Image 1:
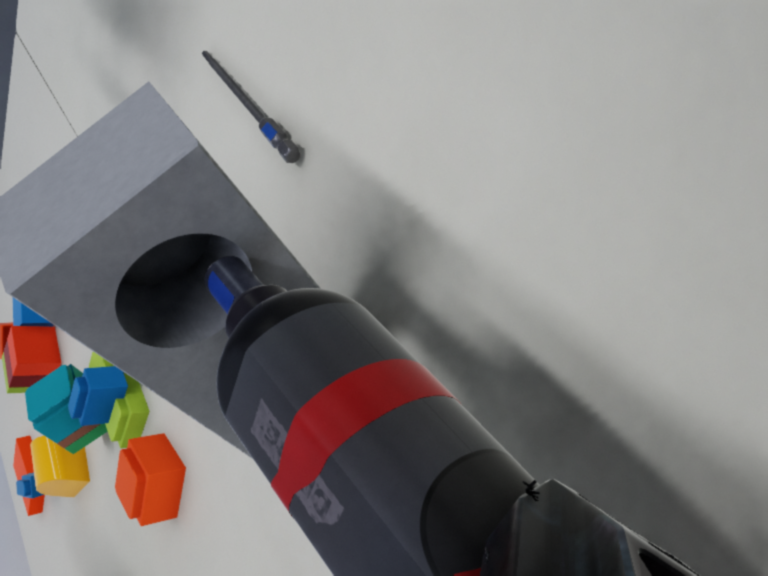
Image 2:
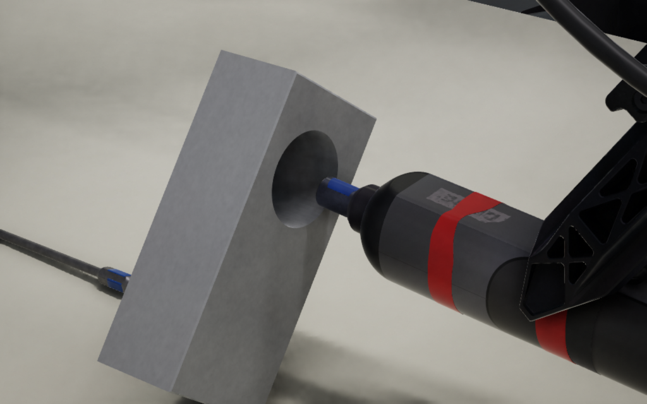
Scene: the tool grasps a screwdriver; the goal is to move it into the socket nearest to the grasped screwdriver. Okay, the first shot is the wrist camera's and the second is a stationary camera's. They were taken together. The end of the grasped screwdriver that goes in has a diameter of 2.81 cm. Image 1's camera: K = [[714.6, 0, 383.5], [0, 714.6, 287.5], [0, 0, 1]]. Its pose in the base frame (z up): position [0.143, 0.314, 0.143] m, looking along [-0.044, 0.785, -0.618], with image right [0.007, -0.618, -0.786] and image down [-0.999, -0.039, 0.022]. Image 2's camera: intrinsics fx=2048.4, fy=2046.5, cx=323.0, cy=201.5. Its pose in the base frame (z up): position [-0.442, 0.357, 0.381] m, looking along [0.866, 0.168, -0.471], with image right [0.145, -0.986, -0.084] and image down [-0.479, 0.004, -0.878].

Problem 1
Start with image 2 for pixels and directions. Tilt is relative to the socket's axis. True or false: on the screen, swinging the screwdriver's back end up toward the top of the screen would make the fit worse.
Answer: False
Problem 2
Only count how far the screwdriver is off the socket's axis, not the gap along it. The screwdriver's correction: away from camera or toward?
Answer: Toward the camera.
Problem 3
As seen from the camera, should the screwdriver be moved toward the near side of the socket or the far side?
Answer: near
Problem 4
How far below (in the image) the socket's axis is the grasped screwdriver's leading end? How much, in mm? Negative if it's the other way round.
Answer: 1.6
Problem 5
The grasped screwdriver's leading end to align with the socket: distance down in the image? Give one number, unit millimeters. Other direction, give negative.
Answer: -1.6
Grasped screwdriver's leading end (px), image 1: (224, 273)
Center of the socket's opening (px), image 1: (187, 293)
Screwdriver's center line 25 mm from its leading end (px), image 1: (277, 338)
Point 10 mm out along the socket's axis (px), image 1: (202, 318)
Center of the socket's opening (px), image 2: (305, 179)
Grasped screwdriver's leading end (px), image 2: (325, 191)
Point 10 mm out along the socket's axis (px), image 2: (328, 187)
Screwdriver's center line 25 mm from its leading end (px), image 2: (385, 216)
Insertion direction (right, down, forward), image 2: [-0.76, -0.25, 0.60]
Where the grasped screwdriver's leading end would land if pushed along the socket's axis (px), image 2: (320, 189)
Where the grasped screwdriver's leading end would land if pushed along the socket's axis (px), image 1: (220, 268)
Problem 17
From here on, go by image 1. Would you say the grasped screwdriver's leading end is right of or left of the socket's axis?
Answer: Right
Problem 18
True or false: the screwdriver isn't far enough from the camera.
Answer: True
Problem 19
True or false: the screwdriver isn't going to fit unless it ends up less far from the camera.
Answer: False
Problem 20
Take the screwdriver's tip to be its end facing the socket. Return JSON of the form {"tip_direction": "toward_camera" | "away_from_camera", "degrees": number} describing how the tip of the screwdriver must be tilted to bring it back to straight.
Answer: {"tip_direction": "away_from_camera", "degrees": 3}
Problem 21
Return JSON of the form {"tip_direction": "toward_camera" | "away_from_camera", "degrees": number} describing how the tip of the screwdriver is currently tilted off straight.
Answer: {"tip_direction": "toward_camera", "degrees": 3}
